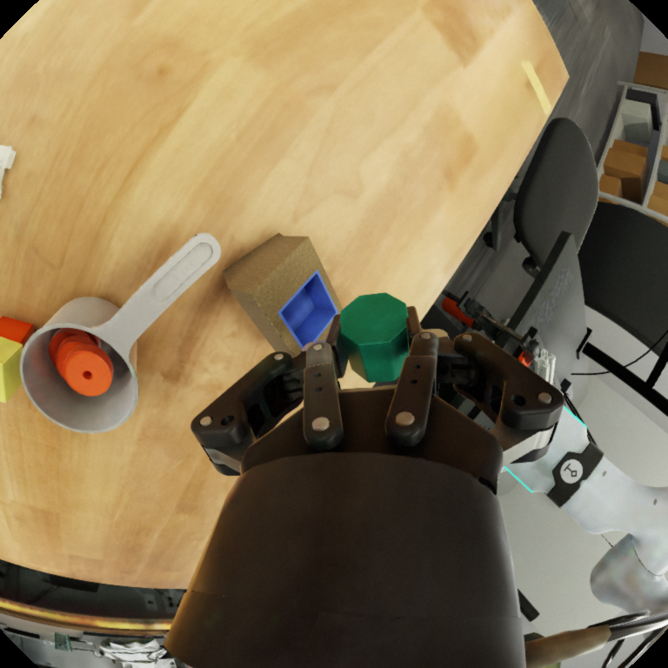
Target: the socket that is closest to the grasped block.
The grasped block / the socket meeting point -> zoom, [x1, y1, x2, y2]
[260, 200, 490, 430]
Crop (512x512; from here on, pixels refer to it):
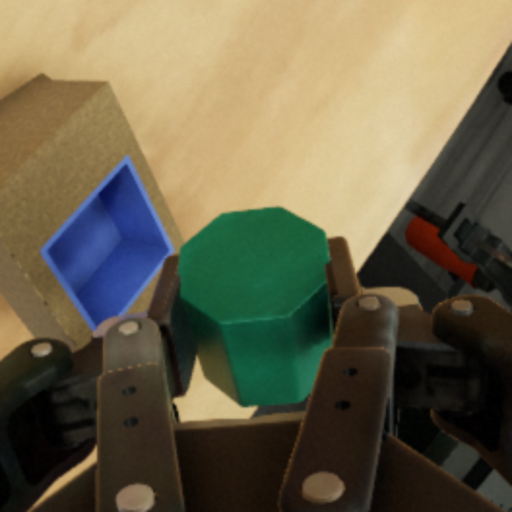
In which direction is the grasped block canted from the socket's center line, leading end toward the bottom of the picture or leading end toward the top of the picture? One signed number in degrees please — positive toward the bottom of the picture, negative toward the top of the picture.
-14.9
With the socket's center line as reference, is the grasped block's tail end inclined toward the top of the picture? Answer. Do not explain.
no
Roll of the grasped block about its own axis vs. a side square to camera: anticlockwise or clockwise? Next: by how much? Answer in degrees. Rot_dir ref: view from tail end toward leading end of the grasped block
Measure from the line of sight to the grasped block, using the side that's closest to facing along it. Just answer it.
clockwise, 27.3 deg
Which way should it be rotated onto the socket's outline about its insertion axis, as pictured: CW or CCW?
CCW
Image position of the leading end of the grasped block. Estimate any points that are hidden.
[213, 276]
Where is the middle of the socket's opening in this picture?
[113, 250]
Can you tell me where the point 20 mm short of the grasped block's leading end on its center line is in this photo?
[265, 310]
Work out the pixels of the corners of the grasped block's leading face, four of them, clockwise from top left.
[174, 249], [225, 208], [245, 298], [202, 337]
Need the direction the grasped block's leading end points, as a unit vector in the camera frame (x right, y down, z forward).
[-0.64, -0.47, 0.61]
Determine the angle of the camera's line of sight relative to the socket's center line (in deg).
47.0 deg
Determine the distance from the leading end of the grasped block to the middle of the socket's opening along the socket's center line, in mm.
37.8 mm
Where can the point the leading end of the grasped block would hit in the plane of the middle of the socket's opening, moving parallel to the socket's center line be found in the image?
[116, 250]
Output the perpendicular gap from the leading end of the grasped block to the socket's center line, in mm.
1.2 mm
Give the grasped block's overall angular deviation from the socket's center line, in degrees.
15.0 deg
